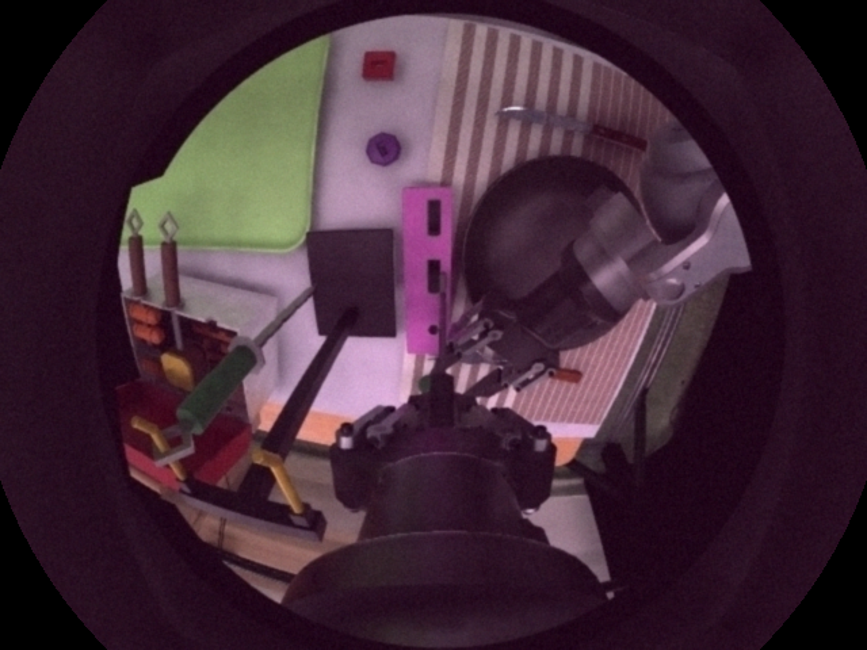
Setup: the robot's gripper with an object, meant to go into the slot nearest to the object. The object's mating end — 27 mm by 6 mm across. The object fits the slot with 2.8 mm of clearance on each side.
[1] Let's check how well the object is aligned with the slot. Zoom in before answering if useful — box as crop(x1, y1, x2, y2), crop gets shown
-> crop(360, 240, 500, 380)
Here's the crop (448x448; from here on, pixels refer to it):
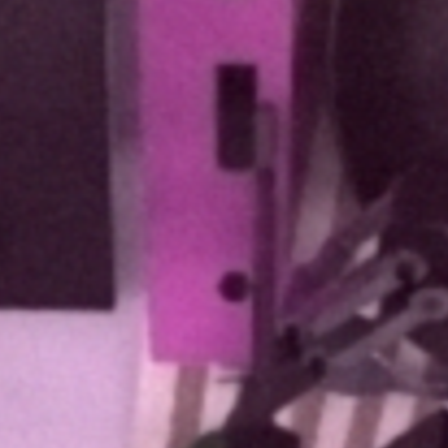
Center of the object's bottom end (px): [265, 134]
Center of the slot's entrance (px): [236, 118]
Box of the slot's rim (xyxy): [215, 64, 256, 171]
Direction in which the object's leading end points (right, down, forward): [0.03, -0.80, 0.60]
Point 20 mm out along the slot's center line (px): [234, 140]
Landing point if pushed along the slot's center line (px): [265, 125]
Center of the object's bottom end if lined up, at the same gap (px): [235, 128]

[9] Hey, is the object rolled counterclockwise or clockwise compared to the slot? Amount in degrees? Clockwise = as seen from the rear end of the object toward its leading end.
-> 0°

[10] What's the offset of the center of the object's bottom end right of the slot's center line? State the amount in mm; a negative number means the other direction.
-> +8.7

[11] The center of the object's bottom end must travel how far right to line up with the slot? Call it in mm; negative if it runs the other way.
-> -8.7

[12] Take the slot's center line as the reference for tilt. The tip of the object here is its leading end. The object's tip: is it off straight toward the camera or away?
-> Toward, by 27°.
